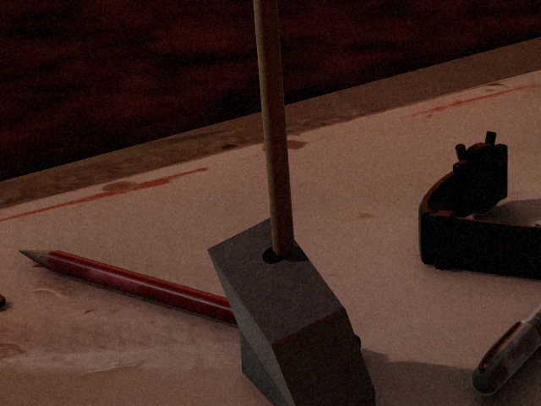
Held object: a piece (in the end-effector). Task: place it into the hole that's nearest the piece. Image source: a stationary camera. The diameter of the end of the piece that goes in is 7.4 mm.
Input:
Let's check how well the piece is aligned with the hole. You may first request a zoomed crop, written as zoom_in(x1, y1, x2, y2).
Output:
zoom_in(240, 180, 340, 280)
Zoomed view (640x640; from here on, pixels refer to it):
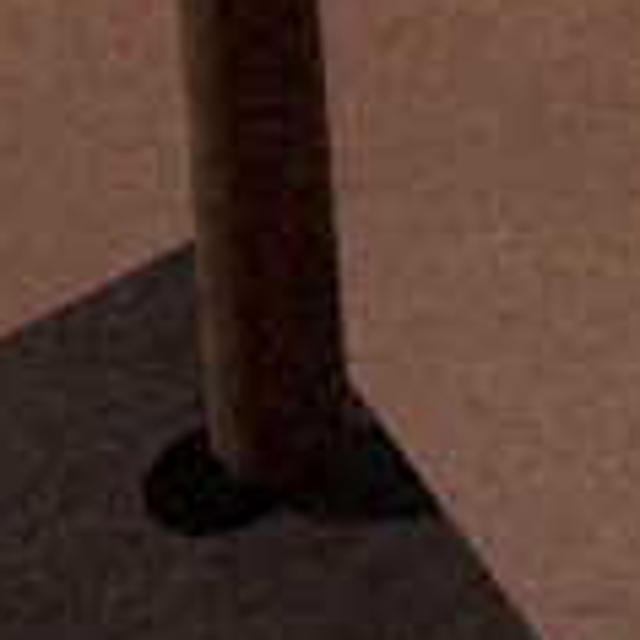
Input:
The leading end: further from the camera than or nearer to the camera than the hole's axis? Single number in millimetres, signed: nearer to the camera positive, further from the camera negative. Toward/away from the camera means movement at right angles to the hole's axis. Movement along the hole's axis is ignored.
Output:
1.7
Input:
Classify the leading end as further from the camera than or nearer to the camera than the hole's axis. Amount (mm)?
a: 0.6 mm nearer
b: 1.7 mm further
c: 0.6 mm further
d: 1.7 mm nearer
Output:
d
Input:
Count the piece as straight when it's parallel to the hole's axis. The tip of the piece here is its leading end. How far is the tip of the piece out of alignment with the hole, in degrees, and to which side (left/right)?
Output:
14 degrees, left
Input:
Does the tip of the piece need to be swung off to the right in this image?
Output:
Yes.
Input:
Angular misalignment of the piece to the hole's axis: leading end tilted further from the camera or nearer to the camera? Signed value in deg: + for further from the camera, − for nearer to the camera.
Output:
-5
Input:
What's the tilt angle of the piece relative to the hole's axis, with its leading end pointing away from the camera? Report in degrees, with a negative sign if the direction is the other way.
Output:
-5
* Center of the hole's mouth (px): [224, 476]
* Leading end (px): [282, 458]
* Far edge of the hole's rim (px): [204, 425]
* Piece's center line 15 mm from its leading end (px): [264, 216]
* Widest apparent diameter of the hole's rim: 170 px
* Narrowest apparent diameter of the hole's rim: 109 px
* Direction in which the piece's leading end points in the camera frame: [0.07, 0.84, 0.54]
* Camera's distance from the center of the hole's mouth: 72.0 cm
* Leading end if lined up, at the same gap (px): [217, 459]
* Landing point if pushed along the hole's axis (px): [289, 474]
